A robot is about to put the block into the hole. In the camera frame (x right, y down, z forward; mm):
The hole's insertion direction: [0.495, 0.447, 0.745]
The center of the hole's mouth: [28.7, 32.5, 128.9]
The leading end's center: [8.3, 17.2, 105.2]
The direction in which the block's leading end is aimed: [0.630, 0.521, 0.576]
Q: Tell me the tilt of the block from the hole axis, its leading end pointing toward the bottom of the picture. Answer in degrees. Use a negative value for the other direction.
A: +9

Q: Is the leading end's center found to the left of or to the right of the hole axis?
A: Left

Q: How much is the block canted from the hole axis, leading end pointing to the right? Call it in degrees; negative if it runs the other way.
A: +10

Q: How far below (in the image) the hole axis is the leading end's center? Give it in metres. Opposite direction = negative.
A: -0.0009
